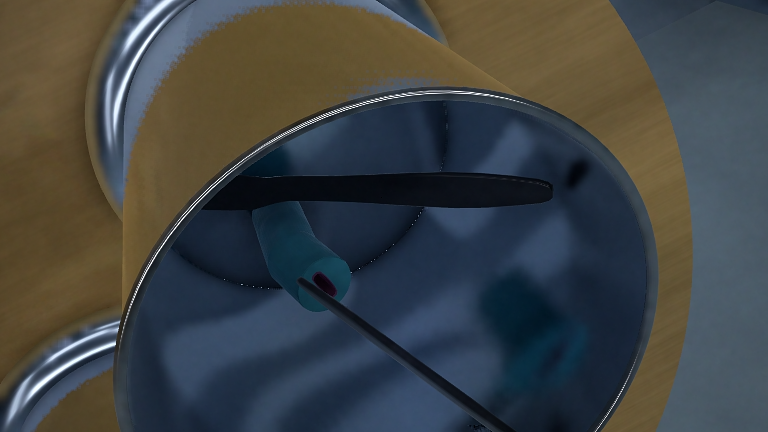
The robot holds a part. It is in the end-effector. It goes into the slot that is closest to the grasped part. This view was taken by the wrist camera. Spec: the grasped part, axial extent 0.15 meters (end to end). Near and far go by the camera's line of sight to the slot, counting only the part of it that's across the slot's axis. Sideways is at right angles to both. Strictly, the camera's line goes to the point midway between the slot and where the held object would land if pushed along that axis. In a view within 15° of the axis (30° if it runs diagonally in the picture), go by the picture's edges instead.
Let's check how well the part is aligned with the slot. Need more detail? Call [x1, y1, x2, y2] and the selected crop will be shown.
[200, 190, 410, 400]
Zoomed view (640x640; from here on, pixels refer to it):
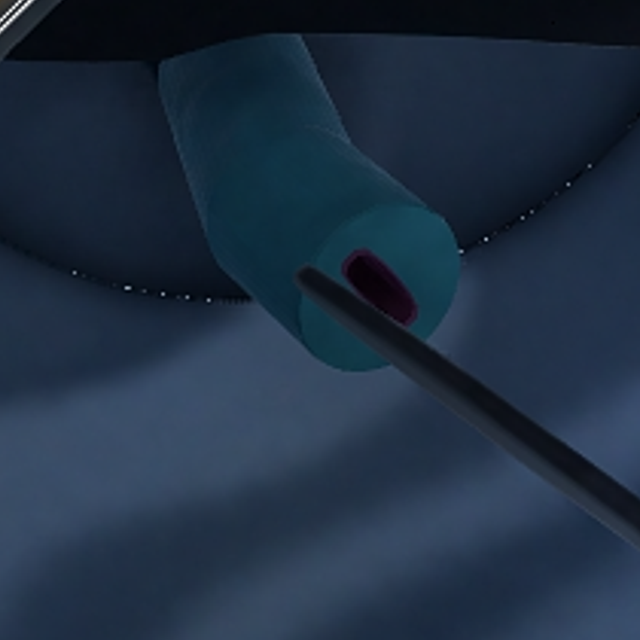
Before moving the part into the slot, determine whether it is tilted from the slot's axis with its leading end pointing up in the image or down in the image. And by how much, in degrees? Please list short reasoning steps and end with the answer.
Leading end at (310, 281)
50 mm back along its center line: (610, 501)
If it were straight, that would be at (590, 538)
The difference has a component of 40.8 px up in the image
At about 11.82 px/mm, that's 40.8 / 11.82 = 3.5 mm
Its tail end leans asin(3.5 / 50) = 4° that way, so its leading end points down in the image
Final answer: Down, 4°
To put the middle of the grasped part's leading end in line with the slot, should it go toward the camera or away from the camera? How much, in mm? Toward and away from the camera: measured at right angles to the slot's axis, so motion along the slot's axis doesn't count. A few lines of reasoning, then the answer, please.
Leading end at (310, 281), slot at (381, 289)
Gap along the axis ≈ 10.3 mm
Pushed straight in, it lands at (263, 238)
Its miss has a component of 122.0 px toward the camera
Scale that way ≈ 7.11 px/mm
Offset = 122.0 / 7.11 = 17.2 mm
Final answer: Away, 17.2 mm
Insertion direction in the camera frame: [-0.56, -0.37, 0.74]
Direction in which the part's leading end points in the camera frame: [-0.59, -0.31, 0.74]
